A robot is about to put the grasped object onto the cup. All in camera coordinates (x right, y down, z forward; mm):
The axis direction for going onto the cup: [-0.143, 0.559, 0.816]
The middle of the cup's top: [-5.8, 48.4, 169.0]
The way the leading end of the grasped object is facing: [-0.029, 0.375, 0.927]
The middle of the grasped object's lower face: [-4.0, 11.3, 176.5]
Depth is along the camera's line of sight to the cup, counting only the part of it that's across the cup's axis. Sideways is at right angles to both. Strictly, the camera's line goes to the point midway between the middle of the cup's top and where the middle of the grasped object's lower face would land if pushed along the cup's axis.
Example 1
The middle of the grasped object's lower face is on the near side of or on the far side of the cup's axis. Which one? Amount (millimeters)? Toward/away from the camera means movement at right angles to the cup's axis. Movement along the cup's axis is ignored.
Far side, 33.7 mm
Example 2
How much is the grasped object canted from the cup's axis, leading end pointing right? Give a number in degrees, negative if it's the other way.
3
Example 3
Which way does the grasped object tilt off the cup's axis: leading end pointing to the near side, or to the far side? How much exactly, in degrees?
Far side, 14°
